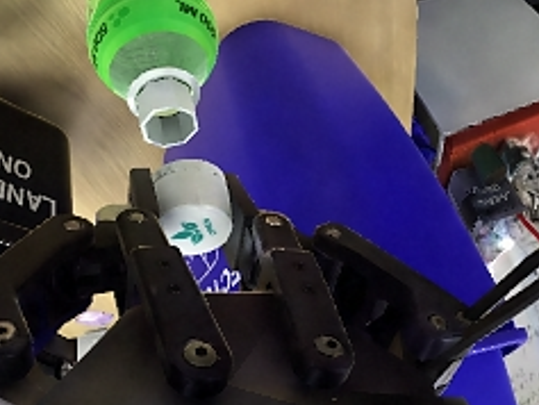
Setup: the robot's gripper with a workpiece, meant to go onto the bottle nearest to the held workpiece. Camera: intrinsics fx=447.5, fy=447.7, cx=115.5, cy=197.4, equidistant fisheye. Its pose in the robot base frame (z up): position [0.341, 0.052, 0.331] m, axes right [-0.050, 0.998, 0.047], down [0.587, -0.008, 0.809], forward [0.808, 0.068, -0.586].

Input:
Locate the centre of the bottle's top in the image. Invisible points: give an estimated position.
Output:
[169, 127]
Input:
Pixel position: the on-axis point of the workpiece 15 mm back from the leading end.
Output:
[189, 219]
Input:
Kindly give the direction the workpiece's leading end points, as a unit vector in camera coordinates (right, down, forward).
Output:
[0.00, -0.76, 0.65]
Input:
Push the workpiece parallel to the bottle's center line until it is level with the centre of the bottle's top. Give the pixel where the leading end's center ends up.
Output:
[175, 129]
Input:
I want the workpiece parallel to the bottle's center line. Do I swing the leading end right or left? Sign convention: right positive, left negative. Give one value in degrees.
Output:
-2
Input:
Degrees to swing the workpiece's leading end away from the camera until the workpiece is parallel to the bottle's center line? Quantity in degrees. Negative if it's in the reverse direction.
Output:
-5
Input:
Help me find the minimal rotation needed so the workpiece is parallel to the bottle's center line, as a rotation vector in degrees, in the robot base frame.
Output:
[-3, 4, 0]
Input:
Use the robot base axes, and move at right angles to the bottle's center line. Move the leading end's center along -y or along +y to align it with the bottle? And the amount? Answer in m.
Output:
0.0025 m -y
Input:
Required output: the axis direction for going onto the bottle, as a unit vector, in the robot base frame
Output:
[0.00, 0.00, -1.00]
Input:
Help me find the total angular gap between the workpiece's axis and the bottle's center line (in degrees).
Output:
5
